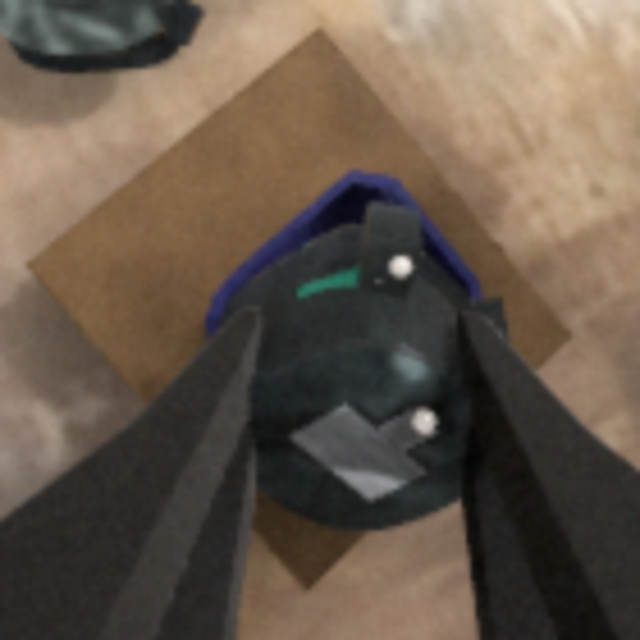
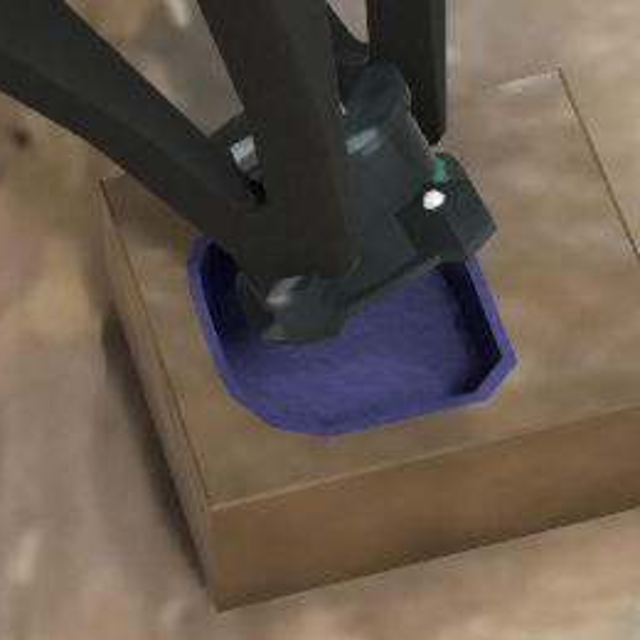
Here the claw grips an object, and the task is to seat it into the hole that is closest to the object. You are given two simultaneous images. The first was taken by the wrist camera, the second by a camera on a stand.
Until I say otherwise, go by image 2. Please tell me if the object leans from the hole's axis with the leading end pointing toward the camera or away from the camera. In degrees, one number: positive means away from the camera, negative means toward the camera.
-25
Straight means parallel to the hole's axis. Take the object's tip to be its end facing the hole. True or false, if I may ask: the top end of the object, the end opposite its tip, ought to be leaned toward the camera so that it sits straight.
True
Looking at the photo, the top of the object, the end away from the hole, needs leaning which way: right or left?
right
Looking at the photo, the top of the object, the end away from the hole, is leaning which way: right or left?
left
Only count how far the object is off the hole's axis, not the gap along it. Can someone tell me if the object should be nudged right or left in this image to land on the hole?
It should be nudged left.
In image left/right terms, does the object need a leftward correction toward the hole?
Yes
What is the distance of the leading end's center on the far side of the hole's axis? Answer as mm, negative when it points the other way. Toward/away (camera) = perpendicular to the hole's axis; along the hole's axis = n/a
-1.1
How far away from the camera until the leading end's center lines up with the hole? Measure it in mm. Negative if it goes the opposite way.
+1.1
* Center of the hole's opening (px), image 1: [355, 325]
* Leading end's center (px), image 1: [368, 324]
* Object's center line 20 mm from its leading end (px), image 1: [369, 439]
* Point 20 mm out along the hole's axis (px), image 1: [378, 355]
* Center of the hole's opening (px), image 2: [345, 308]
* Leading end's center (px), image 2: [362, 256]
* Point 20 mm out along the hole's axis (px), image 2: [342, 219]
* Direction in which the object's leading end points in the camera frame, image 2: [0.50, 0.76, 0.41]
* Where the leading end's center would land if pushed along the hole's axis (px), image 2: [364, 313]
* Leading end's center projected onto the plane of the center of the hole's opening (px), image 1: [354, 307]
